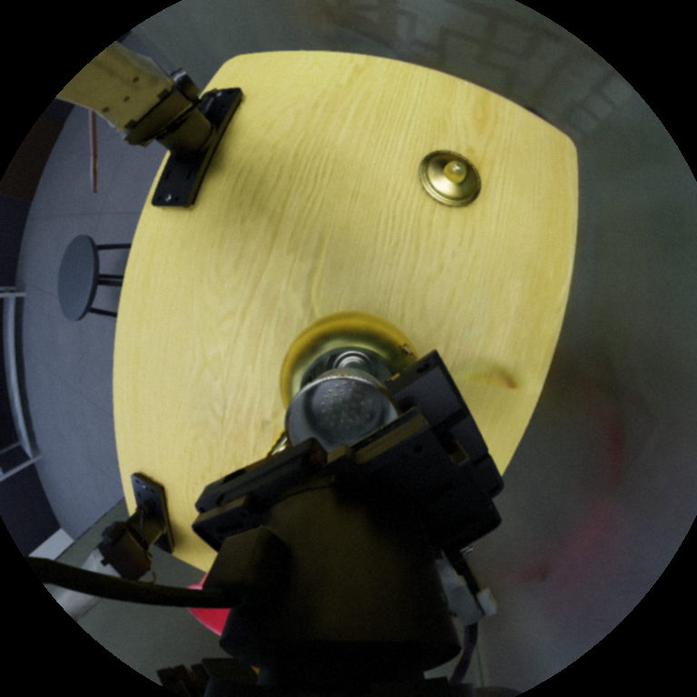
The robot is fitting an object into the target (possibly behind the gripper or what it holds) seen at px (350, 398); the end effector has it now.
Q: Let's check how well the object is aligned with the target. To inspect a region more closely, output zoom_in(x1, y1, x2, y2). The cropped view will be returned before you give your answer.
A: zoom_in(300, 280, 500, 480)
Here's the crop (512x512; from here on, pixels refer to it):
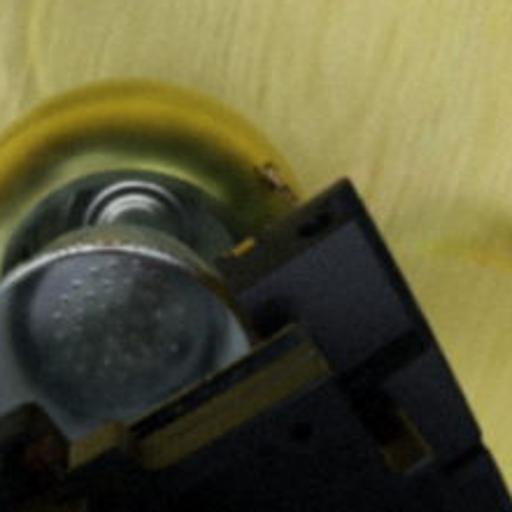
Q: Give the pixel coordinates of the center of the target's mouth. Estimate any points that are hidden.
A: (129, 302)
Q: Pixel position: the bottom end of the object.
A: (117, 326)
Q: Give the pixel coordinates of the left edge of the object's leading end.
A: (17, 314)
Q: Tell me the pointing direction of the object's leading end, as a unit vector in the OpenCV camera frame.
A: [0.03, -0.14, 0.99]
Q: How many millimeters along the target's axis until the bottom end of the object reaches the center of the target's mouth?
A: 2 mm
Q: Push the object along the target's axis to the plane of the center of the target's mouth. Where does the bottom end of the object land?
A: (117, 324)
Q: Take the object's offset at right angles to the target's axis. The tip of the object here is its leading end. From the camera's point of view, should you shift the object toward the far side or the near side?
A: The near side
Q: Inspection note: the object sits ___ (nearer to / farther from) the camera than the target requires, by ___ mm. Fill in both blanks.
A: Farther from, 7 mm
